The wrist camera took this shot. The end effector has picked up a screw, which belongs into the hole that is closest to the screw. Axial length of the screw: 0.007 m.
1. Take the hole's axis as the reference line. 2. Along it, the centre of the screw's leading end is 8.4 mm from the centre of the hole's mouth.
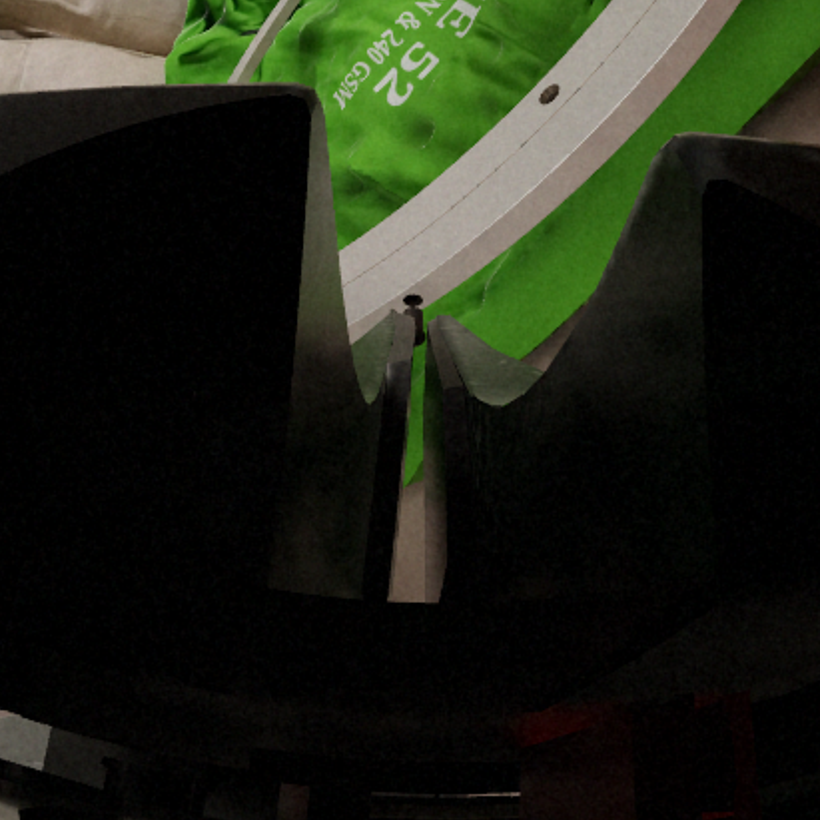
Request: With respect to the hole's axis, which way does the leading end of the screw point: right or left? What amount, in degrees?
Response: Unclear from this view: probably between 29 deg left and 4 deg right. A closer look or another angle would help.
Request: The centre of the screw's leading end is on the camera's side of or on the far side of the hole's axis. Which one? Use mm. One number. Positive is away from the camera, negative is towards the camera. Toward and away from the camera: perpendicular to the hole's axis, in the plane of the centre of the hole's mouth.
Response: -6.1
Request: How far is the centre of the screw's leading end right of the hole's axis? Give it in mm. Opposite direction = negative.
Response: -0.1
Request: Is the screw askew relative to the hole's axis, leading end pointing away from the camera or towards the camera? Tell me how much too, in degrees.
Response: Unclear from this view: probably between 14 deg towards and 19 deg away. A closer look or another angle would help.
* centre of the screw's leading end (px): (413, 313)
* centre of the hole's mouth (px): (413, 300)
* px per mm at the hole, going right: 4.5
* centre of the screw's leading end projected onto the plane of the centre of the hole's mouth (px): (412, 282)
